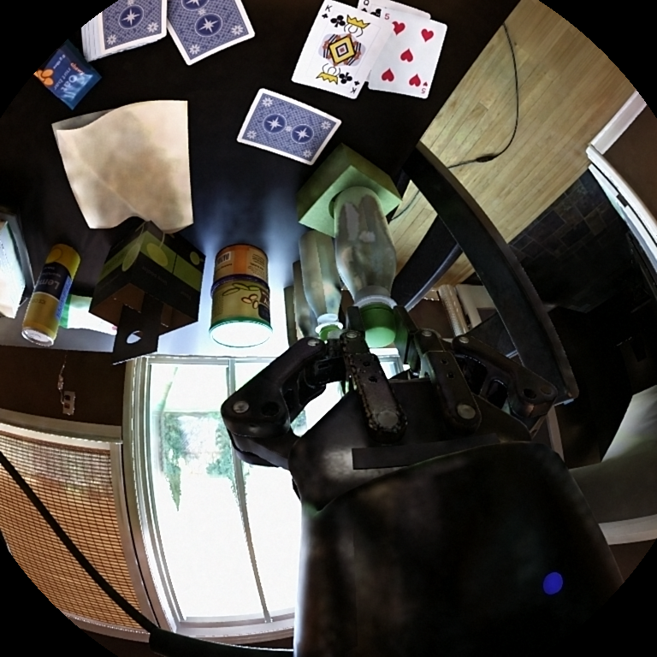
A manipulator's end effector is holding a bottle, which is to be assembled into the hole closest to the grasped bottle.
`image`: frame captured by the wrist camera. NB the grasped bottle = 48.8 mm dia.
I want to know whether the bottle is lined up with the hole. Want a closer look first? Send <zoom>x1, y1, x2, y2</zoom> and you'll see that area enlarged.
<zoom>260, 140, 500, 380</zoom>
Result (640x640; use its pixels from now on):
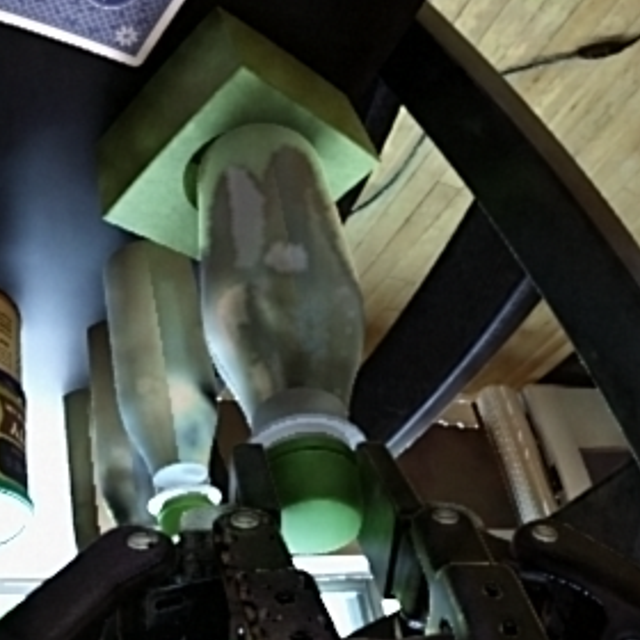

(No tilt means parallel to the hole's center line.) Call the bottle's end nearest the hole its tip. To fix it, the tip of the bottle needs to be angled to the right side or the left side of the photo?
It needs to be angled to the left side.

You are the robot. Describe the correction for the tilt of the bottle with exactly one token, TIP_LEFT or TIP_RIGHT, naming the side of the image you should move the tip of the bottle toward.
TIP_LEFT

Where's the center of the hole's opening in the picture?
(244, 176)

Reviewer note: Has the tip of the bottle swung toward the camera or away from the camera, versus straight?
The tip has swung 14° away from the camera.

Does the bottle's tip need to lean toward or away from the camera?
It needs to lean toward the camera.

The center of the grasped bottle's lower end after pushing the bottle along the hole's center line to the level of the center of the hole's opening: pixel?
(256, 167)

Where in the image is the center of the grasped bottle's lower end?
(260, 179)

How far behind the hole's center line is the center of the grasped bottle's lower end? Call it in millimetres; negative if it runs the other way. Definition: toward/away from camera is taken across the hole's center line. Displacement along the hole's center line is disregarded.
-3.0

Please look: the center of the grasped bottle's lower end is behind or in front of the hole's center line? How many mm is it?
In front, 3.0 mm

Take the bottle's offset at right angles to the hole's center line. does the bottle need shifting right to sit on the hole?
no

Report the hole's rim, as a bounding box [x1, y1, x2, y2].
[182, 127, 305, 221]

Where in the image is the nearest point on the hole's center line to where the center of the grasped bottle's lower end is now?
(248, 188)
